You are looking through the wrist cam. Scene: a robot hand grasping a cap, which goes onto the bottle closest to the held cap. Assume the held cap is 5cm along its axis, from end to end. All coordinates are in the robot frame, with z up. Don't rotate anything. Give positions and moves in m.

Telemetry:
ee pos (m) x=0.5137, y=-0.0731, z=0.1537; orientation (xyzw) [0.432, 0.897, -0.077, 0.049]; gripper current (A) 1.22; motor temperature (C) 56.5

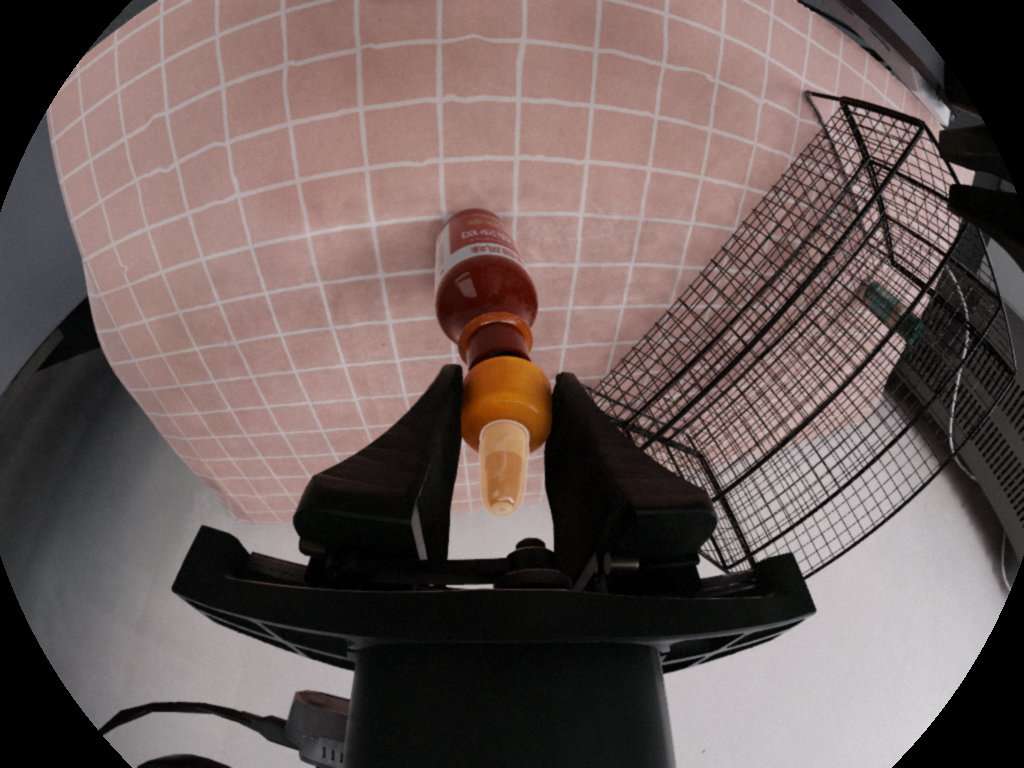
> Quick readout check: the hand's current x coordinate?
0.5137 m

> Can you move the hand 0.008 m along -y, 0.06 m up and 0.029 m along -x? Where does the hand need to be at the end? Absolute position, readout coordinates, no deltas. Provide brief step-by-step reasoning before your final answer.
Now at x=0.5137, y=-0.0731, z=0.1537
Move by x=-0.0290, y=-0.0080, z=0.0600
x: 0.5137 - 0.0290 = 0.4847
y: -0.0731 - 0.0080 = -0.0811
z: 0.1537 + 0.0600 = 0.2137
=> x=0.4847, y=-0.0811, z=0.2137

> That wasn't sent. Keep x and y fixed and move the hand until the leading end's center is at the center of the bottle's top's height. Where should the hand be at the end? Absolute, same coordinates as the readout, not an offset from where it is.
x=0.5137, y=-0.0731, z=0.1425
